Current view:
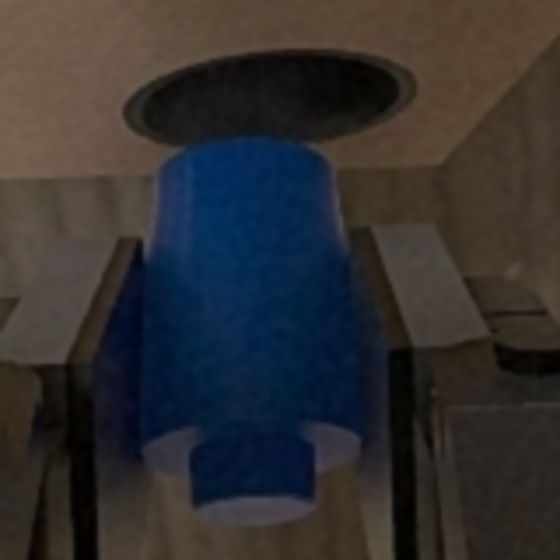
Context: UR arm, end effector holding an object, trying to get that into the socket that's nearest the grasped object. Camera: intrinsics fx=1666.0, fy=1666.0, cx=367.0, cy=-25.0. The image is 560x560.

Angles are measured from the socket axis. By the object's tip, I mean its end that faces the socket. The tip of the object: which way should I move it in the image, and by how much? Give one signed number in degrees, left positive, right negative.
3°
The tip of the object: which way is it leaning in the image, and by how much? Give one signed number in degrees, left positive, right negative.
-3°
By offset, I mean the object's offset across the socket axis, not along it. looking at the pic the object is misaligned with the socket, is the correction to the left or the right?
to the right
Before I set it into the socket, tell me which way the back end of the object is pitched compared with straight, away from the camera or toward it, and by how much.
Toward the camera by 7°
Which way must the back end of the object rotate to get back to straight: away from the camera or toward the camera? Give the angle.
Away from the camera, 7°
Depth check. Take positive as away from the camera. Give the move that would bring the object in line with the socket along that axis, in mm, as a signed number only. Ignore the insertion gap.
-9.7
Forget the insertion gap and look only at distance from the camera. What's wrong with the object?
Too far from the camera.
